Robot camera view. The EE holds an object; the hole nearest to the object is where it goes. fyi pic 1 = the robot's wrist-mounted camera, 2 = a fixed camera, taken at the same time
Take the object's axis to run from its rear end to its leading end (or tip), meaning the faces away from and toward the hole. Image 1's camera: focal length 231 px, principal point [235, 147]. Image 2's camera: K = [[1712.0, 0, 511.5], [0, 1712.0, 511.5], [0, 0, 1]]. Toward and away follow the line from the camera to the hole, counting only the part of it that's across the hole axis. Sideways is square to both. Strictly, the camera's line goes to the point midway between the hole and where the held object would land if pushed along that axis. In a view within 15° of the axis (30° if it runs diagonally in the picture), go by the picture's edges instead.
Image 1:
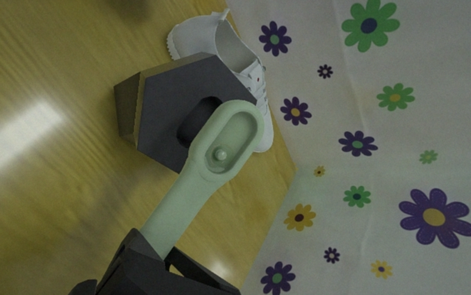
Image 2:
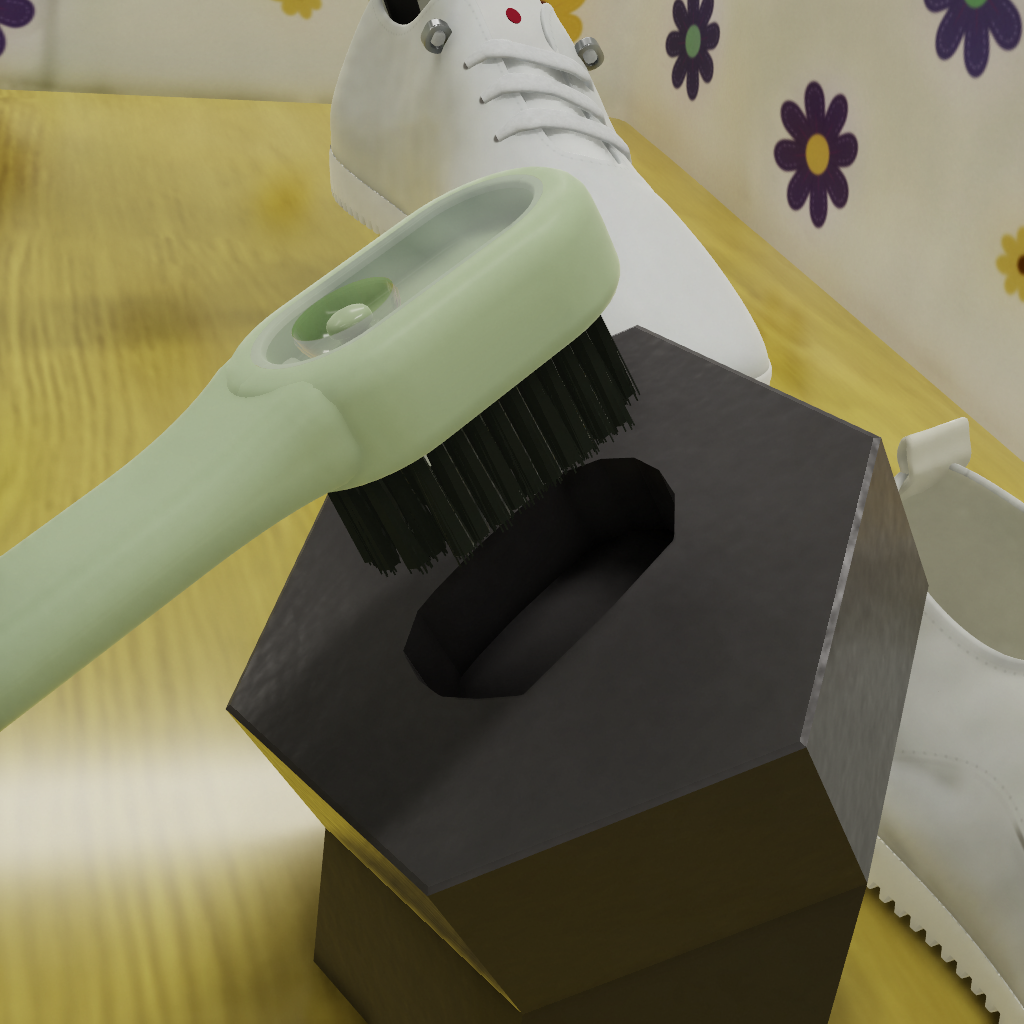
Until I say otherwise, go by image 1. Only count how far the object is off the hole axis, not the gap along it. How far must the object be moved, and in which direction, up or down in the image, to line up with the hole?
2 mm up
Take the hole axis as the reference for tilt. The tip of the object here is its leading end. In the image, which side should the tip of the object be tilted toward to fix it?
Left
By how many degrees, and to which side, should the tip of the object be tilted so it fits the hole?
4° to the left
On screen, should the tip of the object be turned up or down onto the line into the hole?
up
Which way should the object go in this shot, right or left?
It should go left.
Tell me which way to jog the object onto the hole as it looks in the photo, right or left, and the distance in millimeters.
Left, 4 millimeters
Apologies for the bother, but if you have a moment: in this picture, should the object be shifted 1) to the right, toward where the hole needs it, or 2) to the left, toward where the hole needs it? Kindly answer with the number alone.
2
